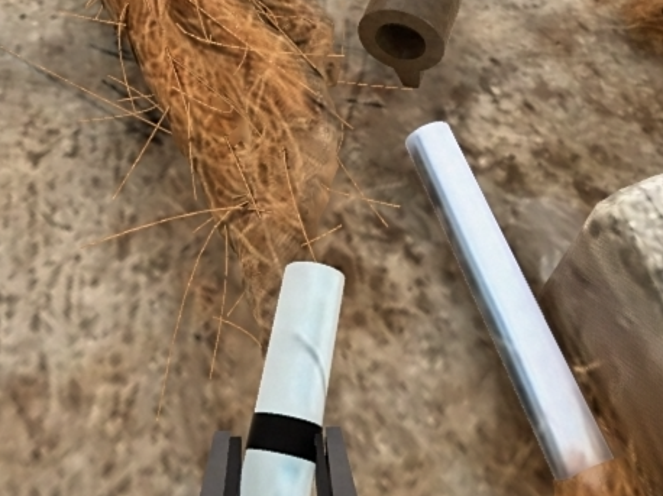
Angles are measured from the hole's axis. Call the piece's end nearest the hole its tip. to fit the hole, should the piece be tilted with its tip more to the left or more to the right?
right
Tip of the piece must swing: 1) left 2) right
2
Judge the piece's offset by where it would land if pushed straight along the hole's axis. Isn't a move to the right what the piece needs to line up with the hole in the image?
No
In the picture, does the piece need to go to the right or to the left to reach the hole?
It needs to go to the left.
